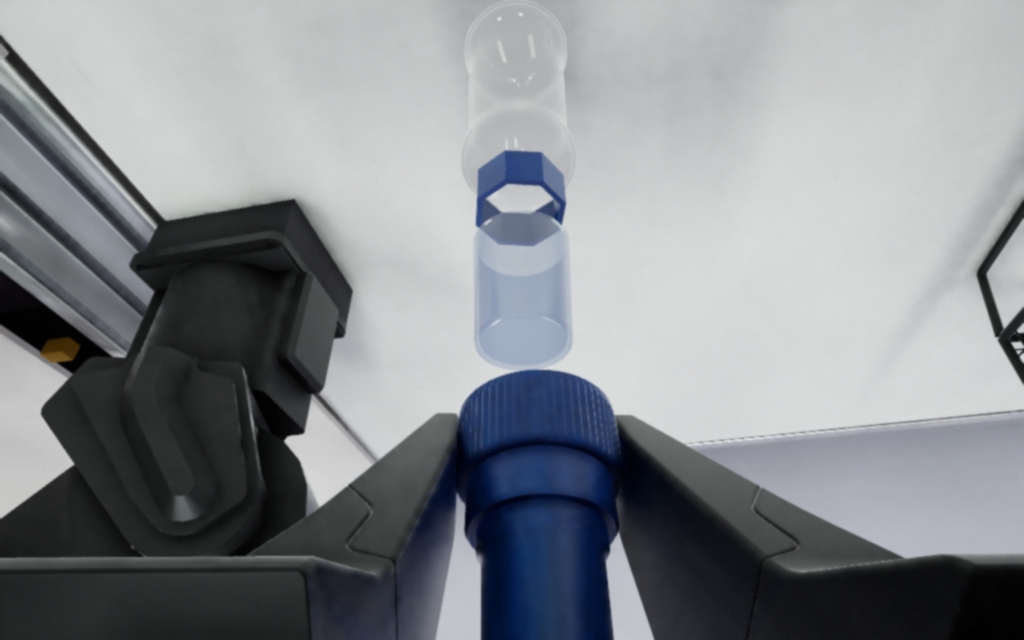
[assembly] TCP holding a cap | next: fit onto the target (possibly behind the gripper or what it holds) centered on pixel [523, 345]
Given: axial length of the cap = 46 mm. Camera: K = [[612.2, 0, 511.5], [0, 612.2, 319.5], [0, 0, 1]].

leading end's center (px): (536, 421)
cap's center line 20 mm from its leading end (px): (541, 523)
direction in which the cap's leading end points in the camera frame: [-0.01, -0.67, 0.74]
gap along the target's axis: 19.7 mm
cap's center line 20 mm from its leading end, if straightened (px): (540, 533)
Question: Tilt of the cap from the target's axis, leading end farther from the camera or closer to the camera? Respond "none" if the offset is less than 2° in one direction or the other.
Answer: farther
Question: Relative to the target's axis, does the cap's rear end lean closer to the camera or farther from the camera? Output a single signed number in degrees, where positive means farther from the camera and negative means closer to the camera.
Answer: -11
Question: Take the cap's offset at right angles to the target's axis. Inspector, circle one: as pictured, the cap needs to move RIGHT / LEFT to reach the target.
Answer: Left
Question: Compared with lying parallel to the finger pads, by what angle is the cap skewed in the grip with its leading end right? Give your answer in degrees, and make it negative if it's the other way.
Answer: 1
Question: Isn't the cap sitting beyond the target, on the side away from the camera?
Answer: No
